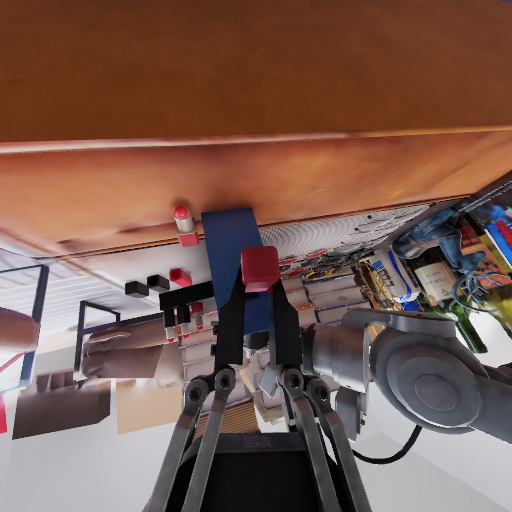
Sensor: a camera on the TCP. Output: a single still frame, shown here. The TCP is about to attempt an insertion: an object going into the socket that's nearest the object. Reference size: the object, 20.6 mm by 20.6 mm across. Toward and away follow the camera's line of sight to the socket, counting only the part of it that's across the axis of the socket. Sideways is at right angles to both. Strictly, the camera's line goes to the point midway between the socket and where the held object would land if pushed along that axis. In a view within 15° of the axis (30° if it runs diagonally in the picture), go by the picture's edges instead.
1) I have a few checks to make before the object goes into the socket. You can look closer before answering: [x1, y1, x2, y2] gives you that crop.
[200, 220, 300, 320]
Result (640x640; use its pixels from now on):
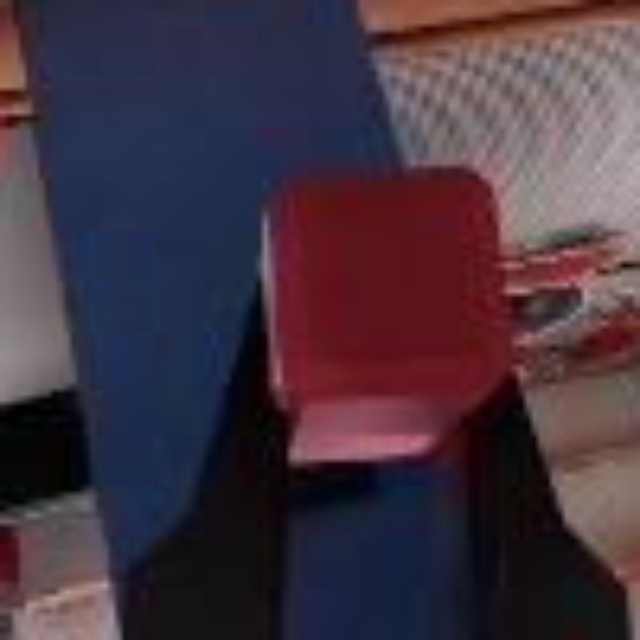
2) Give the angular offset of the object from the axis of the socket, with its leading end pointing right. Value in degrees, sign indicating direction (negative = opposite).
0
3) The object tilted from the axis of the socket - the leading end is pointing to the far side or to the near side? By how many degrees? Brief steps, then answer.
Leading end at [345, 374]
30 mm back along its center line: [372, 317]
If it were straight, that would be at [388, 285]
The difference has a component of 35.1 px to the near side
At about 9.26 px/mm, that's 35.1 / 9.26 = 3.8 mm
Its back end leans asin(3.8 / 30) = 7° that way, so its leading end points to the far side
=> Far side, 7 degrees
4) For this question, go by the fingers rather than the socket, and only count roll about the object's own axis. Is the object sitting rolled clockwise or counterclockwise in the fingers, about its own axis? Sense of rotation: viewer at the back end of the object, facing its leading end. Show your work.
Across its leading end, its midline runs from [260, 380] to [427, 368]
Square in the fingers, that would run from [260, 370] to [428, 378]
So it's rolled about 7° counterclockwise
=> Counterclockwise
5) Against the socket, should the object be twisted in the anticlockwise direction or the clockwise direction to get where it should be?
anticlockwise
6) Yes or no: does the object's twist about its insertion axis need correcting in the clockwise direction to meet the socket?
No
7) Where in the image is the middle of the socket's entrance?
[313, 432]
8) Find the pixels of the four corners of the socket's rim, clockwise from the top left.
[225, 376], [365, 349], [402, 489], [256, 522]
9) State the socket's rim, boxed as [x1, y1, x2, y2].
[225, 349, 402, 522]
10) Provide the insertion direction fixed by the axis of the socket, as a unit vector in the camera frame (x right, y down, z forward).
[-0.16, 0.40, 0.90]
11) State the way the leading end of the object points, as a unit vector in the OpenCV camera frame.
[-0.10, 0.30, 0.95]
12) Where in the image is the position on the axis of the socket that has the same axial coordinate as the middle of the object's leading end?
[341, 374]
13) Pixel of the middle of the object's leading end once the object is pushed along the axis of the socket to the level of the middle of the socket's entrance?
[316, 432]
